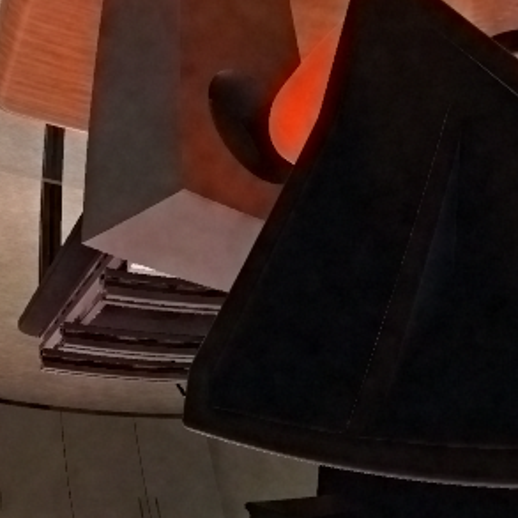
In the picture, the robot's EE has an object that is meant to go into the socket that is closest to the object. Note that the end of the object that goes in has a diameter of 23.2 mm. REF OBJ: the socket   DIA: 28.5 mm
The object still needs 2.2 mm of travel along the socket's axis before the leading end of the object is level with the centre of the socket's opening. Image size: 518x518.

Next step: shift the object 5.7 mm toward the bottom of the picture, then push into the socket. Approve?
Not yet. That move goes the wrong way. Tilt the object's back end 3° toward the top of the picture, pivoting on its leading end. Shift the object 5.7 mm toward the top of the picture. Then slide it straight in.
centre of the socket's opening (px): (257, 125)
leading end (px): (279, 143)
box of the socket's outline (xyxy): [208, 69, 303, 184]
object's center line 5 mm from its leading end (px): (297, 134)
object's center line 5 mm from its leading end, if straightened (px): (296, 133)
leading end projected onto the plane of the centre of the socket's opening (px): (271, 148)
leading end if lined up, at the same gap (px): (264, 121)
